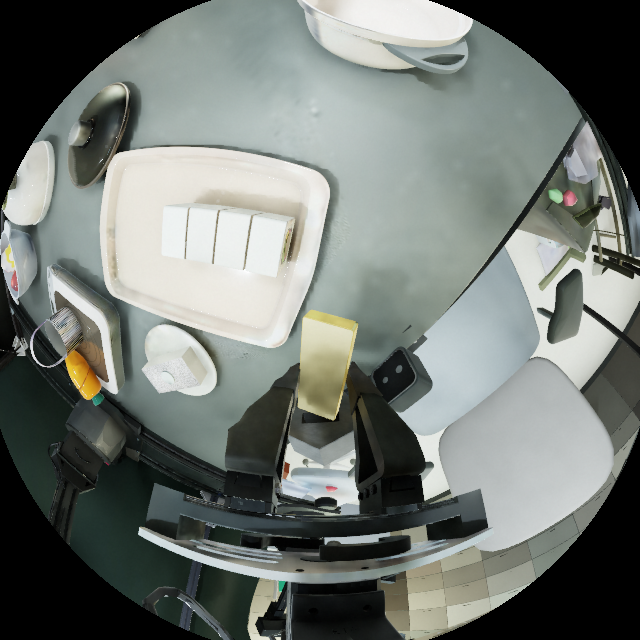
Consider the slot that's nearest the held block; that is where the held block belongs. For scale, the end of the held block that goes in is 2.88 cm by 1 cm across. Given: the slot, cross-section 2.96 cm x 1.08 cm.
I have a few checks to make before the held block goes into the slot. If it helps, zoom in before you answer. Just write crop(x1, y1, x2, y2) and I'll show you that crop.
crop(210, 290, 390, 470)
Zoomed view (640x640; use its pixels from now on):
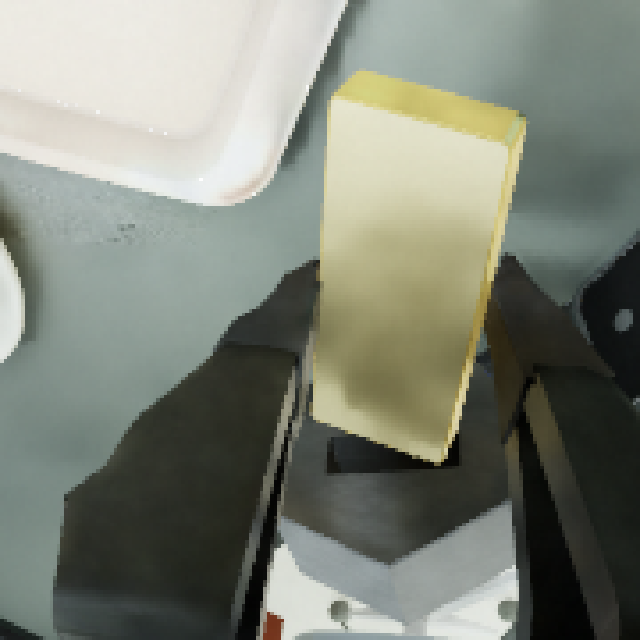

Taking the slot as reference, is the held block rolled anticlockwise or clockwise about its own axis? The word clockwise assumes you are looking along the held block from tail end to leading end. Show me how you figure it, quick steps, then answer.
Across its leading end, its midline runs from (321, 402) to (449, 448)
Matched to the slot, that would run from (315, 418) to (452, 430)
So it's rolled about 19° clockwise
Answer: Clockwise

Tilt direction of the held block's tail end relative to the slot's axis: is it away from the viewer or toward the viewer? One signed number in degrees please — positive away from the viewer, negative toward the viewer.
-5

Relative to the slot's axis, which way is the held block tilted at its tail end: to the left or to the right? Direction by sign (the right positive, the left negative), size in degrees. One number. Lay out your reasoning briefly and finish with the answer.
Leading end at (384, 425)
50 mm back along its center line: (410, 244)
If it were straight, that would be at (336, 239)
The difference has a component of 69.8 px to the right
At about 5.89 px/mm, that's 69.8 / 5.89 = 11.9 mm
Its tail end leans asin(11.9 / 50) = 14° that way, so its leading end points to the left
Answer: 14

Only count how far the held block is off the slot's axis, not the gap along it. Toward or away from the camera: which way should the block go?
Away from the camera

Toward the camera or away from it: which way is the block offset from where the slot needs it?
Toward

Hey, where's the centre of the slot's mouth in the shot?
(392, 452)

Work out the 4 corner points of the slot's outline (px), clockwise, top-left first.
(329, 437), (459, 428), (460, 466), (324, 475)

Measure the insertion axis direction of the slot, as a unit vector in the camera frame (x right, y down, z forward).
[0.16, 0.87, 0.47]

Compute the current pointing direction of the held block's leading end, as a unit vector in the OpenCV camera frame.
[-0.09, 0.86, 0.50]

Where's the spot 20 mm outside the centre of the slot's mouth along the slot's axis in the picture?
(377, 394)

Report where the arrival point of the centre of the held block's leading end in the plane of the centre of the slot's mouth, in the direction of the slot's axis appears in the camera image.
(393, 461)

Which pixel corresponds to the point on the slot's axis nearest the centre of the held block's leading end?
(383, 416)
